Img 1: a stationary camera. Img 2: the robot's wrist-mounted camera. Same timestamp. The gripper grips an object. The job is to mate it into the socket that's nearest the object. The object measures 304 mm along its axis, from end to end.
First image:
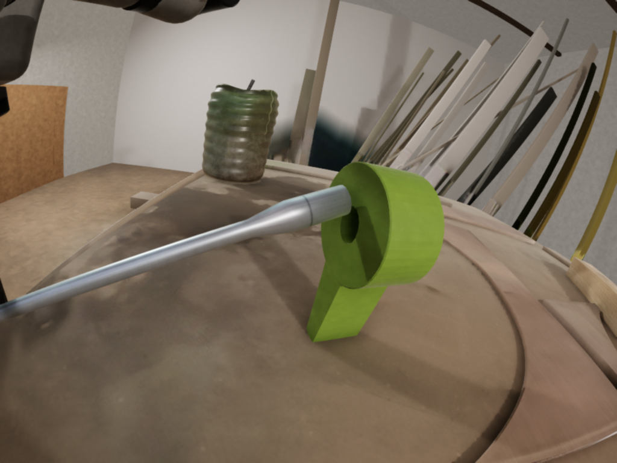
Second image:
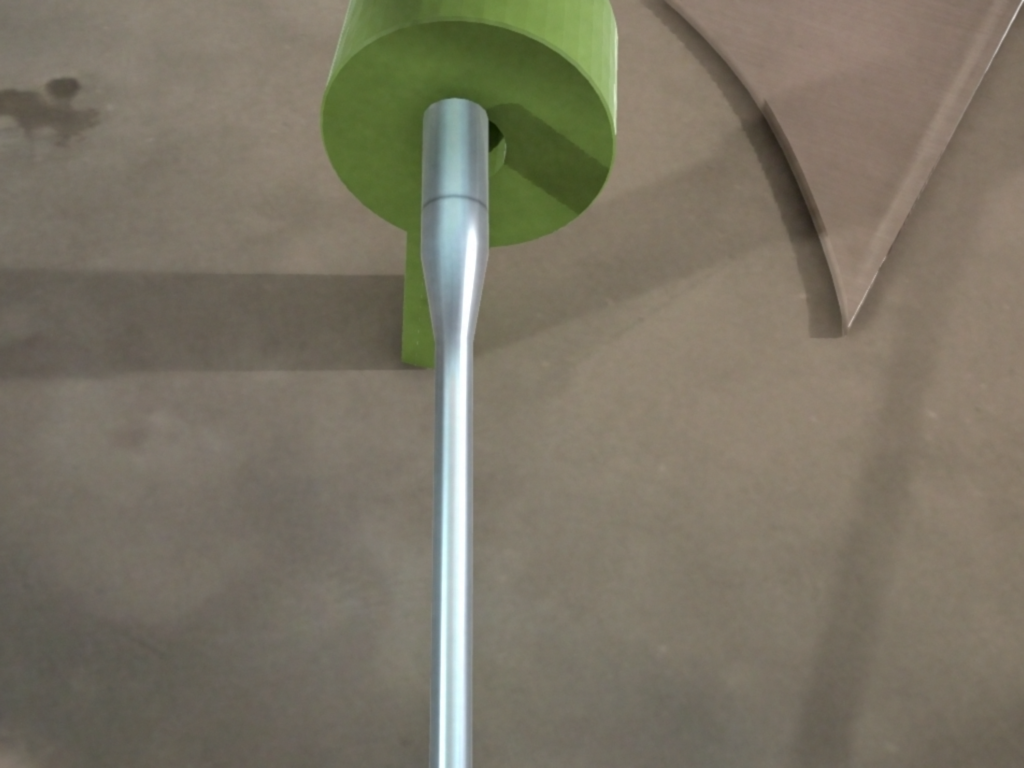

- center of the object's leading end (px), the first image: (344, 199)
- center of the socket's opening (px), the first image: (349, 224)
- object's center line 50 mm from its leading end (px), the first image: (245, 232)
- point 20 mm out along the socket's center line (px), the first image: (312, 223)
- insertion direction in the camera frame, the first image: [0.91, 0.04, 0.41]
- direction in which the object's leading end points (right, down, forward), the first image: [0.89, -0.32, 0.34]
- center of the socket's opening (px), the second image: (467, 148)
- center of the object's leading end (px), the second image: (455, 117)
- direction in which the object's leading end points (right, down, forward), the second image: [0.00, -0.97, 0.24]
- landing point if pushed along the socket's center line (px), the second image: (458, 101)
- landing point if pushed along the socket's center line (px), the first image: (352, 200)
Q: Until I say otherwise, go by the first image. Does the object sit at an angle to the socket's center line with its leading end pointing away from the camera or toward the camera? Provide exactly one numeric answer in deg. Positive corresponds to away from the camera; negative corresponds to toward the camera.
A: -1.1
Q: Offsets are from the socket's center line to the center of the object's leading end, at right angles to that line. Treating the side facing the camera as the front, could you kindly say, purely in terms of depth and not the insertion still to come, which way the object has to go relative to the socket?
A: Toward the back
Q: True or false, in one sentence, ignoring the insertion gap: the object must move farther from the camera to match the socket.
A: True, it must move farther from the camera.
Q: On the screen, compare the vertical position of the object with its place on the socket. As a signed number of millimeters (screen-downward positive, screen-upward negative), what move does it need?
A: +12.3 mm
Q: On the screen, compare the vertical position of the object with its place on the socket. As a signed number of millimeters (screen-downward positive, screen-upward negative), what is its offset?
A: -12.3 mm
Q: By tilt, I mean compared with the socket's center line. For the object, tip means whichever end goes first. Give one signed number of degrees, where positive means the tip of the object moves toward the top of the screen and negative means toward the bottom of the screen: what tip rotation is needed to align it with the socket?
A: -20.8
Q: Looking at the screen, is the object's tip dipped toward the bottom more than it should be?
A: No
